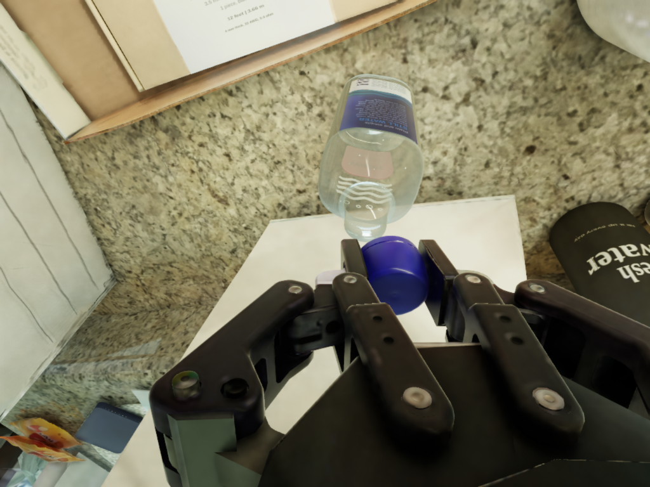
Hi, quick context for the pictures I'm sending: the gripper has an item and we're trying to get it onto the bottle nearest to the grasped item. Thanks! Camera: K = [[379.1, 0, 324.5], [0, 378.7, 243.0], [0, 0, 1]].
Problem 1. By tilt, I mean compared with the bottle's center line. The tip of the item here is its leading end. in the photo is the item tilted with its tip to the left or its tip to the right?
left
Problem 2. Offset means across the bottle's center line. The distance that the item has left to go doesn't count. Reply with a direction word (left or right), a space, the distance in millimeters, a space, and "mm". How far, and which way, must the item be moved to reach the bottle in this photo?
left 11 mm
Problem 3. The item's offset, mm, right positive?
11 mm
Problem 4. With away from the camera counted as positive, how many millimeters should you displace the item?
9 mm
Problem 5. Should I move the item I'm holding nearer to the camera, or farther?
I should move it farther.
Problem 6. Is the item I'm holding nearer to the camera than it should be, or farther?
It's nearer than it should be.
